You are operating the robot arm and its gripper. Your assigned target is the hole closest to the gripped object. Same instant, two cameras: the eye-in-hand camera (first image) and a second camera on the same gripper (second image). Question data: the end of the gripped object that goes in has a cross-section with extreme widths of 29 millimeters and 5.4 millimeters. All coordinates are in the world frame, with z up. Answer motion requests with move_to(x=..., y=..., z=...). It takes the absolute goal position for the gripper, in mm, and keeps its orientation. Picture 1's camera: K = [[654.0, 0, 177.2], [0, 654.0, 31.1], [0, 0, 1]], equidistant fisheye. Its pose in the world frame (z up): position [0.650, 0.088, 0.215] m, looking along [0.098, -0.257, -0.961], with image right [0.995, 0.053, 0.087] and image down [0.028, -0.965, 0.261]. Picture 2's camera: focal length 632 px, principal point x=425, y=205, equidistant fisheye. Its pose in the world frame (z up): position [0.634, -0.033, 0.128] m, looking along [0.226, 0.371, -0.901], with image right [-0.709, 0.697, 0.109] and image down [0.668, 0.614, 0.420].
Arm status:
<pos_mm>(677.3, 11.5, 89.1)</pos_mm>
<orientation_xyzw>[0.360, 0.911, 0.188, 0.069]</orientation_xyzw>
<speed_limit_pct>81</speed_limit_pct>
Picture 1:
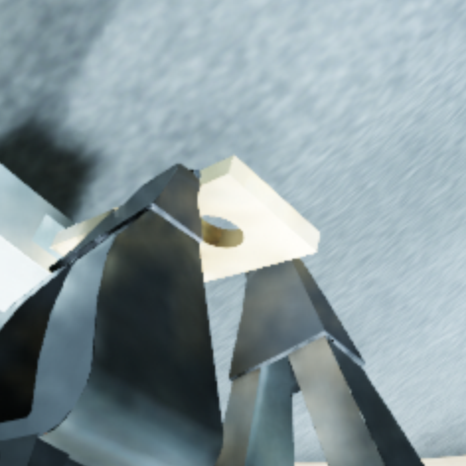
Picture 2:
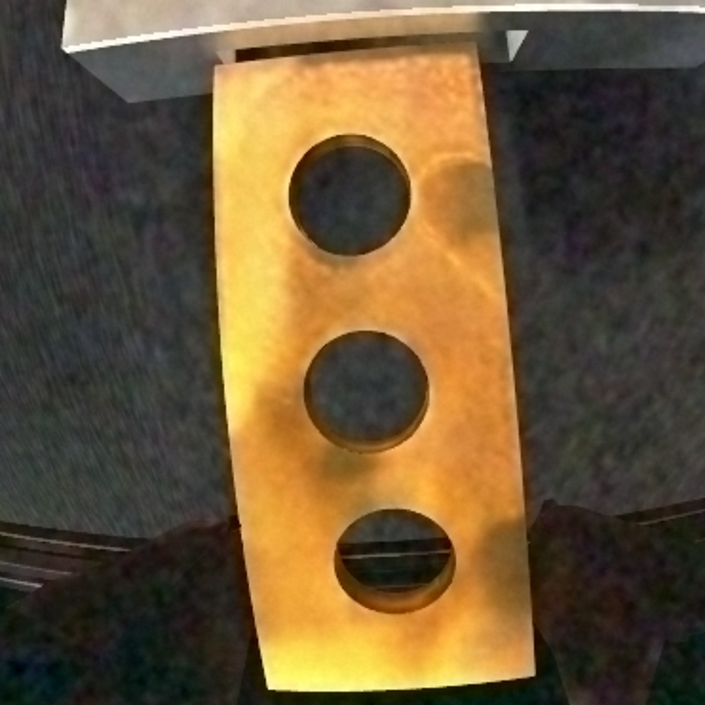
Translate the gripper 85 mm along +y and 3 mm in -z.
move_to(x=677.3, y=96.5, z=86.1)
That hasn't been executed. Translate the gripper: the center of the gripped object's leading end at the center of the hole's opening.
move_to(x=675.0, y=13.5, z=88.7)
